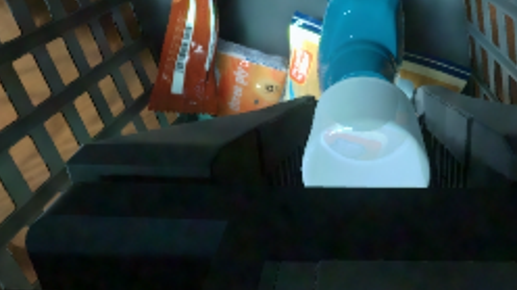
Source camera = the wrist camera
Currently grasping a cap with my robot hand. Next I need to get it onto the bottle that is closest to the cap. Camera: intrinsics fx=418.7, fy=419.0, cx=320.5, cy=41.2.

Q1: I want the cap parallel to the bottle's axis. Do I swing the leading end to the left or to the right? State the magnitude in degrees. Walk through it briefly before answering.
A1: Leading end at (363, 121)
20 mm back along its center line: (364, 161)
If it were straight, that would be at (366, 161)
The difference has a component of 1.1 px to the left
At about 3.67 px/mm, that's 1.1 / 3.67 = 0.3 mm
Its rear end leans asin(0.3 / 20) = 1° that way, so its leading end points to the right
=> Left, 1 degree
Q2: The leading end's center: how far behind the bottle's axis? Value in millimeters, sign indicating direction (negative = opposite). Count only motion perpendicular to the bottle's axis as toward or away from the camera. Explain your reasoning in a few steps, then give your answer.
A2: Leading end at (363, 121), bottle at (362, 103)
Gap along the axis ≈ 20.4 mm
Pushed straight on, it lands at (362, 91)
Its miss has a component of 12.4 px toward the viewer
Scale that way ≈ 2.41 px/mm
Offset = 12.4 / 2.41 = 5.1 mm
=> -5.1
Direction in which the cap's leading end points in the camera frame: [0.08, -0.37, 0.93]
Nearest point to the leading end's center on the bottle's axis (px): (364, 135)
